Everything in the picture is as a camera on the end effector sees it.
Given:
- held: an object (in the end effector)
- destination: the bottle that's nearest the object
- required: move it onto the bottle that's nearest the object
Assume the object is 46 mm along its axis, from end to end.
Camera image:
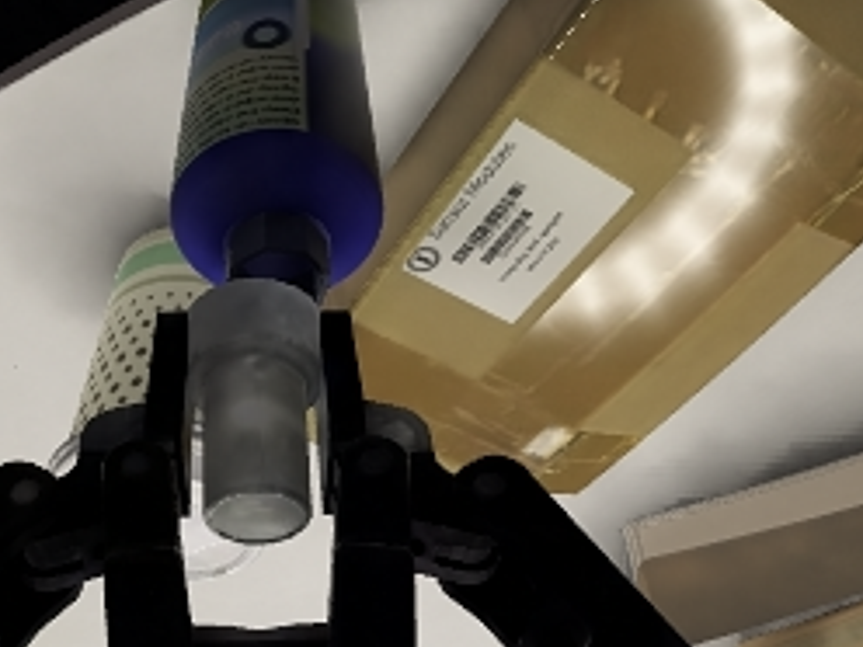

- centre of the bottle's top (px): (277, 286)
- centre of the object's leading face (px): (253, 327)
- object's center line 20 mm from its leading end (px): (255, 404)
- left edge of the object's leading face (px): (182, 329)
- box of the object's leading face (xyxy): [183, 276, 323, 373]
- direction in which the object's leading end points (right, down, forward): [-0.10, -0.76, 0.64]
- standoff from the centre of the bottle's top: 14.7 mm
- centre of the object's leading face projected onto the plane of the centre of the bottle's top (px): (254, 277)
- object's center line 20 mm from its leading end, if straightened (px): (253, 404)
